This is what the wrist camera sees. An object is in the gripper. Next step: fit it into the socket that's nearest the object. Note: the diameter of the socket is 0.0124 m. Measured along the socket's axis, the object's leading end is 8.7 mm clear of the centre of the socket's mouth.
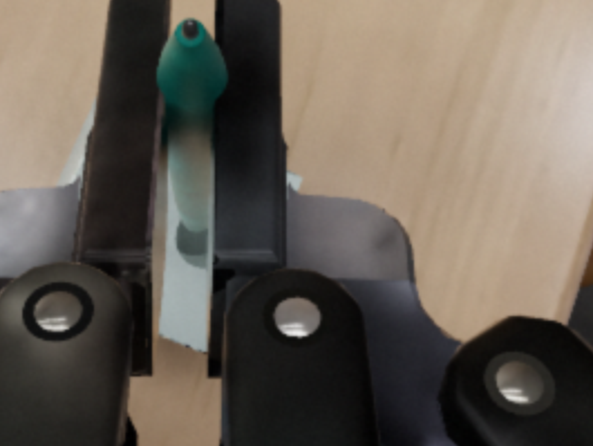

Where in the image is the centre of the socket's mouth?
(206, 237)

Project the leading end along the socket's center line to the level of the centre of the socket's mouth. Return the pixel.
(191, 211)

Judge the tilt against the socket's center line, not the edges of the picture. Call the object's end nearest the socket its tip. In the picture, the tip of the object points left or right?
right

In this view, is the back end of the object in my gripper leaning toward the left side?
Yes

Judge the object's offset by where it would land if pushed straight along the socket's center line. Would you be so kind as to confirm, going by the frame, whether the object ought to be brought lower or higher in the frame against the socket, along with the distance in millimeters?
Lower, 5 mm

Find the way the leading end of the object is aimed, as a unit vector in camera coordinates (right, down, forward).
[-0.06, 0.28, 0.96]

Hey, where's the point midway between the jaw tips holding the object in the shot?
(195, 52)

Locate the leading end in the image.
(197, 217)

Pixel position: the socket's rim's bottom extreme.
(206, 268)

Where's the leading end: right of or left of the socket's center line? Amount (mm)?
3 mm left

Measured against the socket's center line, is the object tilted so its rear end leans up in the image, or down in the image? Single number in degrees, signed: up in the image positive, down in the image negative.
14

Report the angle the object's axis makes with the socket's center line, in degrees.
16
